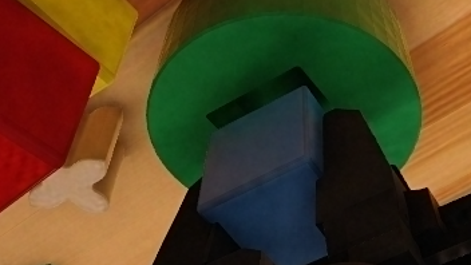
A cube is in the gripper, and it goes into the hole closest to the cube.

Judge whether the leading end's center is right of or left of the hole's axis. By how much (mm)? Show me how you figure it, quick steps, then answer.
Leading end at [288, 149], hole at [285, 128]
Gap along the axis ≈ 14.2 mm
Pushed straight in, it lands at [288, 113]
Its miss has a component of 2.8 px right
Scale that way ≈ 3.57 px/mm
Offset = 2.8 / 3.57 = 0.8 mm
Final answer: 0.8 mm right

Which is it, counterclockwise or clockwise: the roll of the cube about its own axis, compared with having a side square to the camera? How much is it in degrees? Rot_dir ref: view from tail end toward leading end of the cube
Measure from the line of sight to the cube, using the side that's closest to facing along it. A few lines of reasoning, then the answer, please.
Across its leading end, its midline runs from [241, 172] to [335, 125]
Square to the camera, that would run from [232, 149] to [342, 149]
So it's rolled about 31° counterclockwise
Final answer: 31° counterclockwise

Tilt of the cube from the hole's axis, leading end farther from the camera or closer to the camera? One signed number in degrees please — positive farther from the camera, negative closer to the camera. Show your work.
Leading end at [288, 149]
20 mm back along its center line: [288, 202]
If it were straight, that would be at [287, 209]
The difference has a component of 6.1 px closer to the camera
At about 2.87 px/mm, that's 6.1 / 2.87 = 2.1 mm
Its tail end leans asin(2.1 / 20) = 6° that way, so its leading end points farther from the camera
Final answer: 6

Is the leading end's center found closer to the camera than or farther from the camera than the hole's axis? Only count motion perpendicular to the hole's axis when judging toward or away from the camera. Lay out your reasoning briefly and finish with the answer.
Leading end at [288, 149], hole at [285, 128]
Gap along the axis ≈ 14.2 mm
Pushed straight in, it lands at [288, 113]
Its miss has a component of 15.7 px closer to the camera
Scale that way ≈ 2.67 px/mm
Offset = 15.7 / 2.67 = 5.9 mm
Final answer: closer

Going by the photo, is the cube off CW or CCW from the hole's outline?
It's off 3° CW.

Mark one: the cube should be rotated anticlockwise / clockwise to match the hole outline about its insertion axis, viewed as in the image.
anticlockwise

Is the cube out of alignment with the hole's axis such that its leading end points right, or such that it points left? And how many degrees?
0°
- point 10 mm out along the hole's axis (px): [284, 154]
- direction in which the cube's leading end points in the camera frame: [-0.04, -0.50, 0.87]
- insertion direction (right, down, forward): [-0.03, -0.59, 0.81]
